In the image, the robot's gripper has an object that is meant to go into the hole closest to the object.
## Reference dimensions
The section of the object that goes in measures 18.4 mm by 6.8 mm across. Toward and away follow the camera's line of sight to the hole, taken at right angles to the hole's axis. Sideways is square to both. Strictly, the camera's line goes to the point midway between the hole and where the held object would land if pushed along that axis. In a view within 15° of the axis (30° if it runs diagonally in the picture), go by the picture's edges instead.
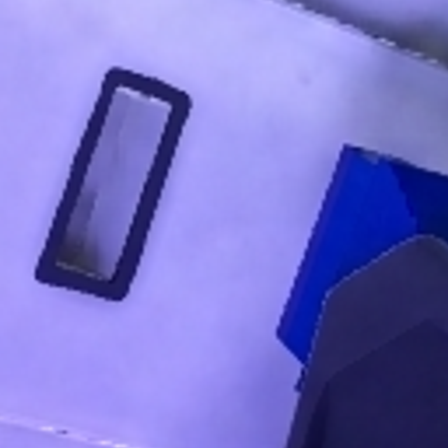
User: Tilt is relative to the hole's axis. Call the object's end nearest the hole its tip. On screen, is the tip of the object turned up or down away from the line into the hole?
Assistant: up
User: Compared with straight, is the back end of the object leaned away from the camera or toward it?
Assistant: Toward the camera
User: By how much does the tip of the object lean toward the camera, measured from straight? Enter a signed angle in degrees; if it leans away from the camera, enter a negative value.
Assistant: -5°
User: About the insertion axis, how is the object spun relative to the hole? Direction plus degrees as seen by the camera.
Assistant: CCW 5°
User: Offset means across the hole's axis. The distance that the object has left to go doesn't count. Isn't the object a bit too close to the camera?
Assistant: No
